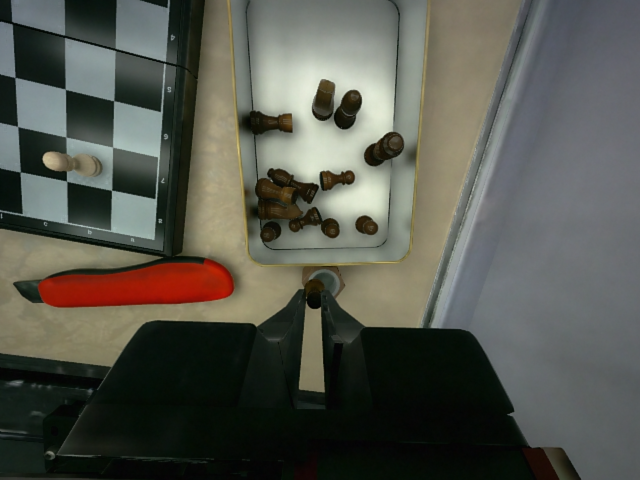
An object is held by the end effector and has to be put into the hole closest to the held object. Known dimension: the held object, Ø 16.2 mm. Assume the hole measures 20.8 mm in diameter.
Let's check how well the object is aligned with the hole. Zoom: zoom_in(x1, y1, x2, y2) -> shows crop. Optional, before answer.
zoom_in(260, 250, 360, 350)
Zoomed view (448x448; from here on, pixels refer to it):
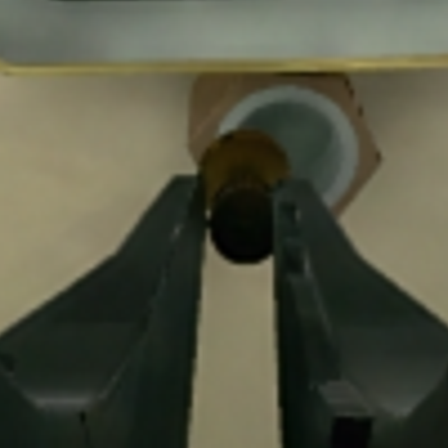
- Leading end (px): (244, 169)
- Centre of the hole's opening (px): (285, 155)
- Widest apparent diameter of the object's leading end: 90 px
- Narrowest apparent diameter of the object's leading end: 86 px
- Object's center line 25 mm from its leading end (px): (246, 229)
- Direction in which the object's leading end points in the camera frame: [-0.04, -0.14, 0.99]
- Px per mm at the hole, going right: 5.6
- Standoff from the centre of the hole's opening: 3.8 mm
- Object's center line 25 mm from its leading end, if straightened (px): (248, 239)
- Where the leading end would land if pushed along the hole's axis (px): (243, 160)
